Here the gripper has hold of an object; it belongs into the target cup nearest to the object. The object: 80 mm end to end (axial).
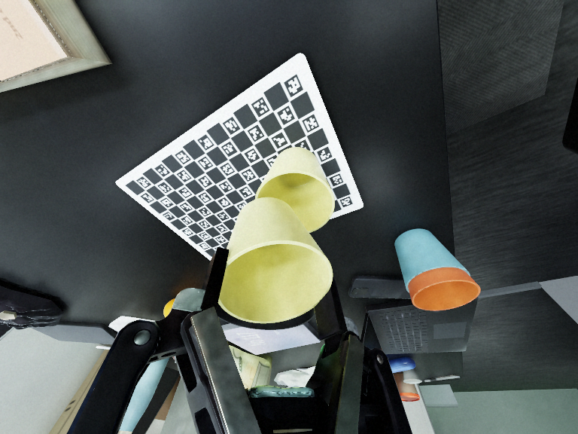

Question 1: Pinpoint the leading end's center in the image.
(266, 222)

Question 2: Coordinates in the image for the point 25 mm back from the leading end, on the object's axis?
(269, 237)

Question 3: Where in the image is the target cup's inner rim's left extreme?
(257, 201)

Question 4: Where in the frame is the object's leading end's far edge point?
(265, 245)

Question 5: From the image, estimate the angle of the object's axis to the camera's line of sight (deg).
33

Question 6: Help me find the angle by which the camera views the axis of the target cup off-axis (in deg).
37

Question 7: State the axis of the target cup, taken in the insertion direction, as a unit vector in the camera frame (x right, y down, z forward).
[0.05, -0.65, 0.76]

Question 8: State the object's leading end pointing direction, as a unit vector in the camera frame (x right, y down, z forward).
[-0.17, -0.51, 0.84]

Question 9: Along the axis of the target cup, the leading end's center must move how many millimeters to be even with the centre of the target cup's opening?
8.9 mm

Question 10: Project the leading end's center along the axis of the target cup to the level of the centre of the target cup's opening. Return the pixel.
(268, 216)

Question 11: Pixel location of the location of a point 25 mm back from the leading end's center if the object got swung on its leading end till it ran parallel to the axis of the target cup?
(263, 241)

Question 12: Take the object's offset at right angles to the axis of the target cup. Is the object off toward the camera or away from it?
away

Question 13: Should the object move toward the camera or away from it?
toward

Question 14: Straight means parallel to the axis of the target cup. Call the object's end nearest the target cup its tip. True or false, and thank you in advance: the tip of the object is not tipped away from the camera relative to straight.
False

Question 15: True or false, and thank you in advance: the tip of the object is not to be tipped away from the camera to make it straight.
True

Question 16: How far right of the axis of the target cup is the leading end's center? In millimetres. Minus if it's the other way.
-24.9

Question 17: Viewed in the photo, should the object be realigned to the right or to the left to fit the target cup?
Right
